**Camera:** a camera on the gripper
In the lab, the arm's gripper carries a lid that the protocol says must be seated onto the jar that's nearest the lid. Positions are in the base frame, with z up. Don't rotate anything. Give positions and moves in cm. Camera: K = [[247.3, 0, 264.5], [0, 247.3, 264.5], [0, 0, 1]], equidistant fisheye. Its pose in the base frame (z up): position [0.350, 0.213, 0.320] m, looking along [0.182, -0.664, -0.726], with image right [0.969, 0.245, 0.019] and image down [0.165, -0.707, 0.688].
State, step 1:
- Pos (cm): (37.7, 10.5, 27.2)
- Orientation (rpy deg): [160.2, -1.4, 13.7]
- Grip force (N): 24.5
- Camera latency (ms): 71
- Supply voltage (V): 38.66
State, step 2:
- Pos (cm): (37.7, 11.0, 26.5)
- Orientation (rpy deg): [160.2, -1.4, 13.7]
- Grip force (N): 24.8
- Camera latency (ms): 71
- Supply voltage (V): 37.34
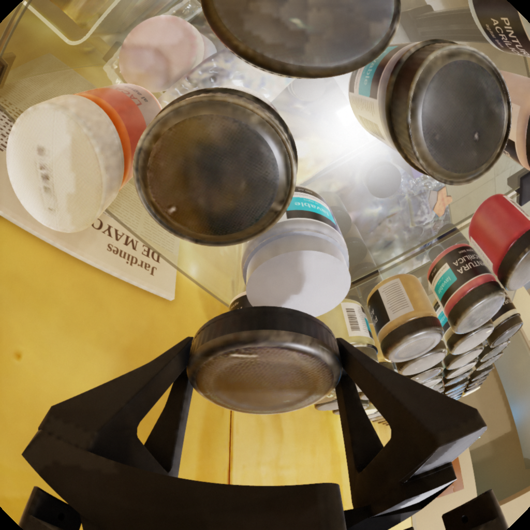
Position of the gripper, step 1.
(37.7, 10.5, 27.2)
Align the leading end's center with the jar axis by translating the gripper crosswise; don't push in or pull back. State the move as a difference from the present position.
(2.0, 0.5, 0.0)
